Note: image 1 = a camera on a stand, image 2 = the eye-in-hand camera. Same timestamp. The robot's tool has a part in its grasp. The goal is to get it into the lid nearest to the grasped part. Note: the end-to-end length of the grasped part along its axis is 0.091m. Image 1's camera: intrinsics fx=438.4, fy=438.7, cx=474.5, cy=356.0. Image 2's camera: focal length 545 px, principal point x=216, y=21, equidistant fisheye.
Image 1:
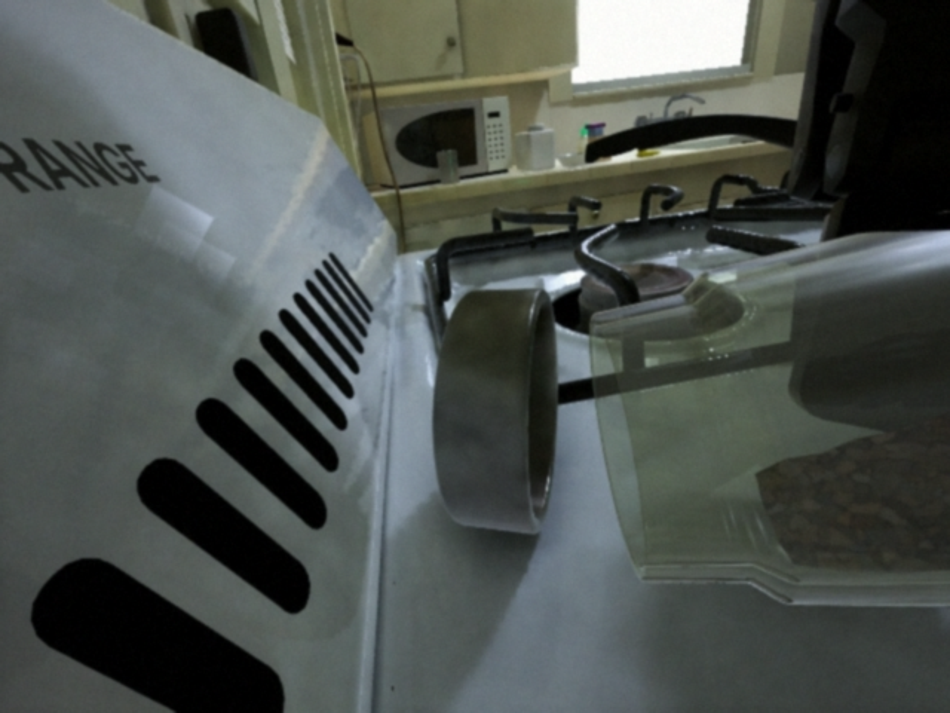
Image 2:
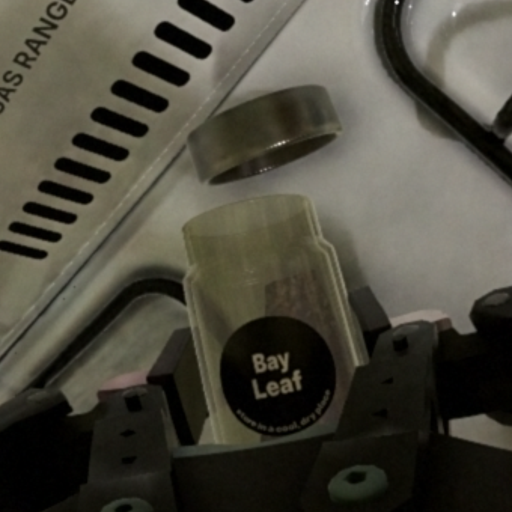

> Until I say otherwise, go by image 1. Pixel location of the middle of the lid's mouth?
x=545, y=407

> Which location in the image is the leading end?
x=619, y=438

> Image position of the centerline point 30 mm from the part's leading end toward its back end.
x=870, y=408

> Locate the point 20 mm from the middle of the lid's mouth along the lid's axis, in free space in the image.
x=663, y=413

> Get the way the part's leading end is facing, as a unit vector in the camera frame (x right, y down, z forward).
[-0.91, 0.20, 0.37]

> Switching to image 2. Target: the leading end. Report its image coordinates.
x=246, y=217

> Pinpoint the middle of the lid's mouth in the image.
x=273, y=160

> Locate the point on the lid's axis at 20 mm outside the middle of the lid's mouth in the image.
x=298, y=226

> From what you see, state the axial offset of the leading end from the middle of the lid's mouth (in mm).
12.5 mm

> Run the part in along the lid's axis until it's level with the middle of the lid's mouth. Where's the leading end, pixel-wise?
x=232, y=176

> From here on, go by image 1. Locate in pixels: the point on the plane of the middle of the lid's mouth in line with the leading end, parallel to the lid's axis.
x=535, y=433

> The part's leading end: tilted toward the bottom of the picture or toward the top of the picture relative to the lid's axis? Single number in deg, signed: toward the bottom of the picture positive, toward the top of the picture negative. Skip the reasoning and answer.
11.1

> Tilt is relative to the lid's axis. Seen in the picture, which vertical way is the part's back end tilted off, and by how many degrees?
Up, 11.1°

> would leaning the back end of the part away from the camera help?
yes

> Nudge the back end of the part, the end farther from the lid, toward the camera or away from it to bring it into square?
Away from it

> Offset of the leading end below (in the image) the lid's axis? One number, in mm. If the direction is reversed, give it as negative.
4.4

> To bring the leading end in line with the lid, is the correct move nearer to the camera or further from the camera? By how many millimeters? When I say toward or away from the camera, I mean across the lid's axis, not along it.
further, 12.0 mm

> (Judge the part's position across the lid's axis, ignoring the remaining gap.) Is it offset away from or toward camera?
Toward

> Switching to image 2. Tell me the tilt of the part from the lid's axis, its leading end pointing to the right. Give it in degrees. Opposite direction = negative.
5.8

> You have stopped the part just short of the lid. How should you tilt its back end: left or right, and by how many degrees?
Right, 5.8°

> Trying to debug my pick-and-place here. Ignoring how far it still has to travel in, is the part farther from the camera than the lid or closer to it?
Farther

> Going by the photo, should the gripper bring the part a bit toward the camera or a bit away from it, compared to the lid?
A bit toward the camera, 2.5 mm.
